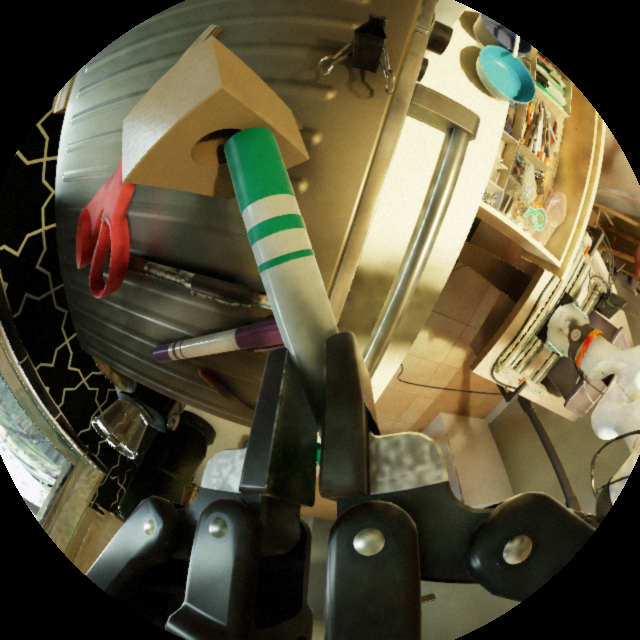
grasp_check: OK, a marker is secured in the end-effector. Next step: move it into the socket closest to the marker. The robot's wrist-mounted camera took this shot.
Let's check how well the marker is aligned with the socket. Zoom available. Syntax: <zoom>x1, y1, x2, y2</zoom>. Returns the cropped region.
<zoom>90, 70, 340, 320</zoom>
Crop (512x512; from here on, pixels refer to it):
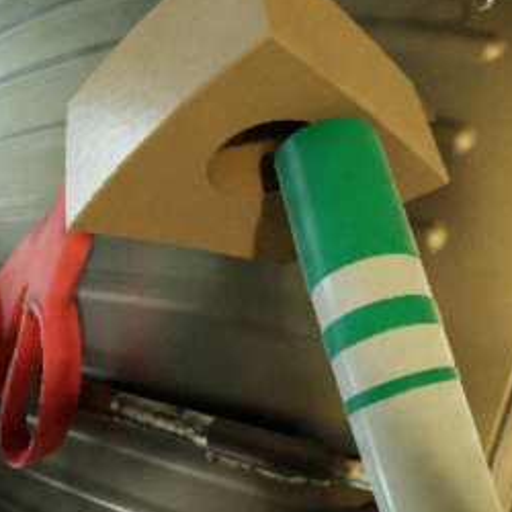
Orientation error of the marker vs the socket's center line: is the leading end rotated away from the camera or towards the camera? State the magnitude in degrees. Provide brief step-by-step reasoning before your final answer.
Leading end at (326, 149)
50 mm back along its center line: (435, 493)
If it were straight, that would be at (429, 495)
The difference has a component of 0.7 px towards the camera
At about 1.1 px/mm, that's 0.7 / 1.1 = 0.6 mm
Its back end leans asin(0.6 / 50) = 1° that way, so its leading end points away from the camera
Answer: 1 degree away
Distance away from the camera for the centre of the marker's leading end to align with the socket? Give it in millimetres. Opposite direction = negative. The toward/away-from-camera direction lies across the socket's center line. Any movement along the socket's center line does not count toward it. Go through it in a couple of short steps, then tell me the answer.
Leading end at (326, 149), socket at (269, 160)
Gap along the axis ≈ 0.3 mm
Pushed straight in, it lands at (325, 147)
Its miss has a component of 3.7 px away from the camera
Scale that way ≈ 3.93 px/mm
Offset = 3.7 / 3.93 = 0.9 mm
Answer: -0.9
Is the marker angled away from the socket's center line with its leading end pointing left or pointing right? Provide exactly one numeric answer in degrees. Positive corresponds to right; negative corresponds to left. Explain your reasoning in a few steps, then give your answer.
Leading end at (326, 149)
50 mm back along its center line: (435, 493)
If it were straight, that would be at (429, 495)
The difference has a component of 5.2 px right
At about 8.11 px/mm, that's 5.2 / 8.11 = 0.6 mm
Its back end leans asin(0.6 / 50) = 1° that way, so its leading end points left
Answer: -1
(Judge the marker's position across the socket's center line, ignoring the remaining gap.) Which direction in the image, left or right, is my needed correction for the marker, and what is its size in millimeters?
Left, 7.8 mm
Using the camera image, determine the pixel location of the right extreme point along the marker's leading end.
(377, 136)
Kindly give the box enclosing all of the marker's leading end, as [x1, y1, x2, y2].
[274, 115, 376, 178]
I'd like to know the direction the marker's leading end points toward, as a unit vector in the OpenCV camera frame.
[-0.31, -0.94, -0.16]
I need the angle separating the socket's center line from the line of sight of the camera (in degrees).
54
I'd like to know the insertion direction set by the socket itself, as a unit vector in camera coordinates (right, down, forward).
[-0.29, -0.94, -0.17]
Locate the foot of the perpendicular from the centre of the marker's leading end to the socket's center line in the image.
(269, 162)
